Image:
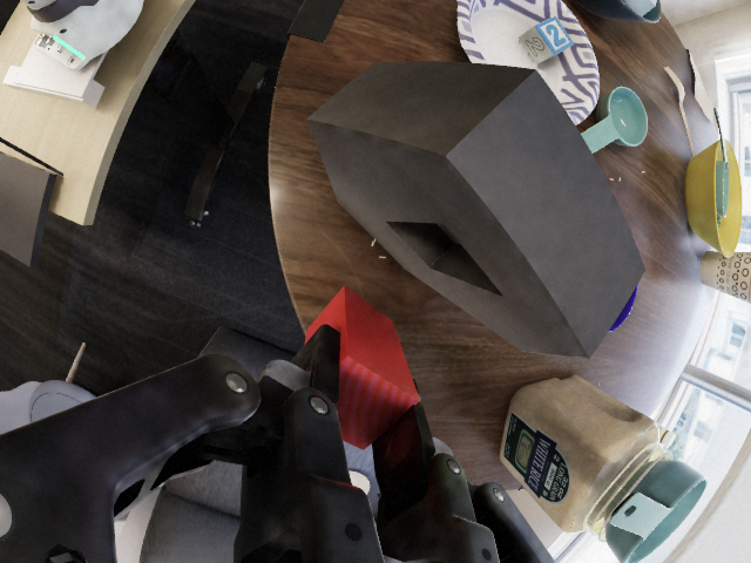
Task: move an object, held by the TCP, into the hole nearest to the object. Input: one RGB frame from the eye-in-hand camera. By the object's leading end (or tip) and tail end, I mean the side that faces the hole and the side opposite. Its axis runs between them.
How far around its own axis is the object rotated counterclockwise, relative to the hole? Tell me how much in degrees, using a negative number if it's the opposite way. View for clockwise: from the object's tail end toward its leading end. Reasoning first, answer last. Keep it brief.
Across its leading end, its midline runs from (345, 312) to (404, 353)
Matched to the hole, that would run from (345, 312) to (404, 353)
So it's rolled about 0°
Answer: 0

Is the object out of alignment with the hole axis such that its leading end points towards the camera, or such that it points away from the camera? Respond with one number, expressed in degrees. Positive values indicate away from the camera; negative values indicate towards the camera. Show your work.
Leading end at (376, 333)
20 mm back along its center line: (343, 368)
If it were straight, that would be at (340, 370)
The difference has a component of 2.6 px away from the camera
At about 0.6 px/mm, that's 2.6 / 0.6 = 4.3 mm
Its tail end leans asin(4.3 / 20) = 12° that way, so its leading end points towards the camera
Answer: -12

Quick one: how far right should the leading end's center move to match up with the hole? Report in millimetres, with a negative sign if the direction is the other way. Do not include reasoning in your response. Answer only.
-5.0

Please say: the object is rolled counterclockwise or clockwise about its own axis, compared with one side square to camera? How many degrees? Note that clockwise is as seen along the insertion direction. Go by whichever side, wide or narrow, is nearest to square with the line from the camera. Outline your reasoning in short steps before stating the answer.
Across its leading end, its midline runs from (345, 312) to (404, 353)
Square to the camera, that would run from (347, 307) to (405, 359)
So it's rolled about 23° clockwise
Answer: Clockwise, 23°

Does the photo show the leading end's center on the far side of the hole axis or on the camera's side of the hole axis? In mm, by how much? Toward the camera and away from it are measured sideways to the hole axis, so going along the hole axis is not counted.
Far side, 1.4 mm

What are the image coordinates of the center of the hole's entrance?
(434, 251)

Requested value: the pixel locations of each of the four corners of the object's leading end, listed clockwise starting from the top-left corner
(344, 284), (393, 320), (421, 401), (347, 355)

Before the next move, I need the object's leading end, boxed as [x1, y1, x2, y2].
[344, 284, 421, 401]

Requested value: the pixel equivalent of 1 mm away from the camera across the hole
0.6

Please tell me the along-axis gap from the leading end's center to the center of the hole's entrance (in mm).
37.7 mm

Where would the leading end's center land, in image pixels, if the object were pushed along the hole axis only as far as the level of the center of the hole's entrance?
(443, 261)
